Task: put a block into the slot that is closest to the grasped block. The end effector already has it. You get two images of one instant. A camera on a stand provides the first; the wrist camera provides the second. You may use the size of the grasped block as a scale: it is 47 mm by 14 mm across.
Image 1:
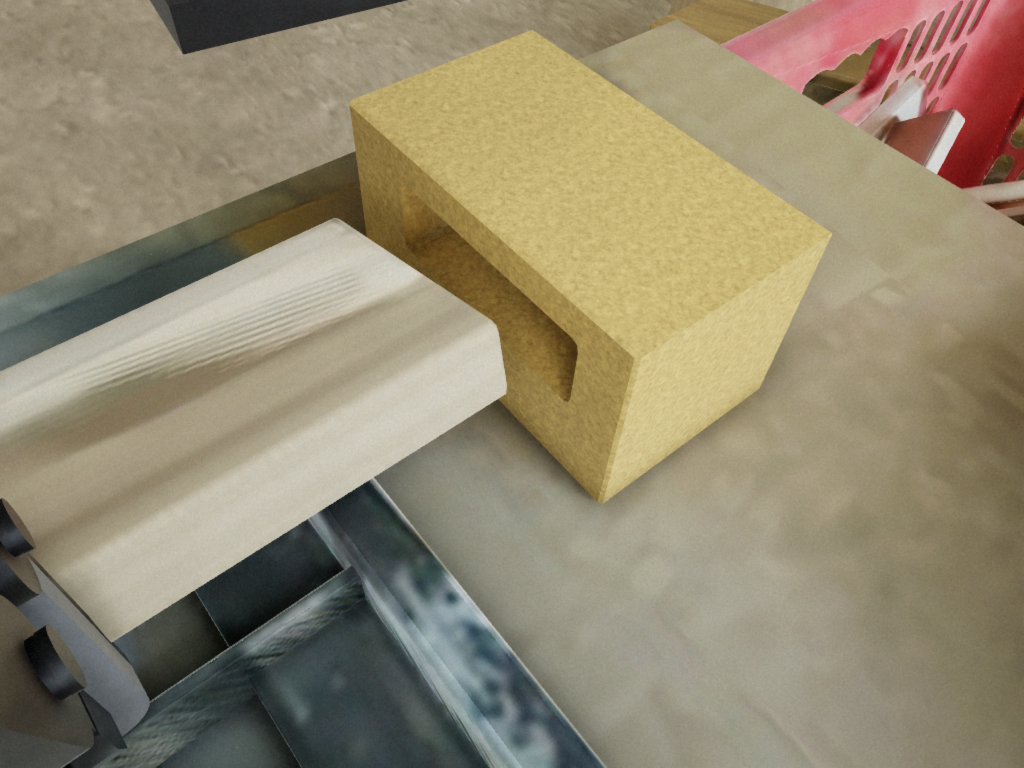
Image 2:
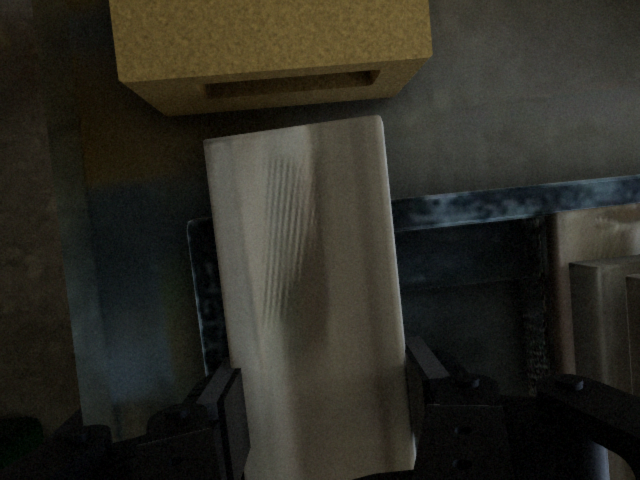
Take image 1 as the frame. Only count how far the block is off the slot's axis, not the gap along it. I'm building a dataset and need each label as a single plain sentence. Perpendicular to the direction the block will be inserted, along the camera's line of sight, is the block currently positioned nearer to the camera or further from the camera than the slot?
It is positioned nearer to the camera.
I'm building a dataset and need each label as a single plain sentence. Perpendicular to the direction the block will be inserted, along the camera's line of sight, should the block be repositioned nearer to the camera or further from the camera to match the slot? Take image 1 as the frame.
It should be repositioned further from the camera.
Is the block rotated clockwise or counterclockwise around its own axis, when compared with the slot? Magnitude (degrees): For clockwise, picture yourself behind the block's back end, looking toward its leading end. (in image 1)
counterclockwise, 14°
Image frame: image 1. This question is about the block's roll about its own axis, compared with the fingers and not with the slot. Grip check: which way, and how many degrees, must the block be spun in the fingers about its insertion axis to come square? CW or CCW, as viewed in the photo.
CW 11°
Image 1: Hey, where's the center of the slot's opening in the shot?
(481,289)
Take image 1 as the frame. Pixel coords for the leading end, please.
(415,298)
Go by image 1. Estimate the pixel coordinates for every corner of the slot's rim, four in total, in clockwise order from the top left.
(400,180), (579,344), (569,406), (405,246)
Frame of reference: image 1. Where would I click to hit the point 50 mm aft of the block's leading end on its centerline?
(119,456)
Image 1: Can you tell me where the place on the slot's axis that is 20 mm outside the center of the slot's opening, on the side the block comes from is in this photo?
(386,340)
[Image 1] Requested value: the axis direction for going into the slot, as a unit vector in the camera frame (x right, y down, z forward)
[0.78, -0.48, 0.41]
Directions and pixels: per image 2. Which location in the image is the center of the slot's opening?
(289,85)
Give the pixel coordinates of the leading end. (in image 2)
(293,131)
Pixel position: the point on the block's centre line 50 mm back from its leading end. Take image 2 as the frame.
(314,314)
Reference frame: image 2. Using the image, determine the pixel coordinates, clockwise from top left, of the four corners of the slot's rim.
(194,84), (382,69), (372,85), (205,99)
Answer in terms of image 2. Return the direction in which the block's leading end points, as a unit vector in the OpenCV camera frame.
[-0.11, -0.99, -0.06]
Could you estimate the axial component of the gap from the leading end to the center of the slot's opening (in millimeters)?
13.6 mm
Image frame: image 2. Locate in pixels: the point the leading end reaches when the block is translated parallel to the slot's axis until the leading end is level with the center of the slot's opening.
(288,79)
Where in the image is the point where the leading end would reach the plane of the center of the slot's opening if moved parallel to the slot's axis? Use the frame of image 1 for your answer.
(481,263)
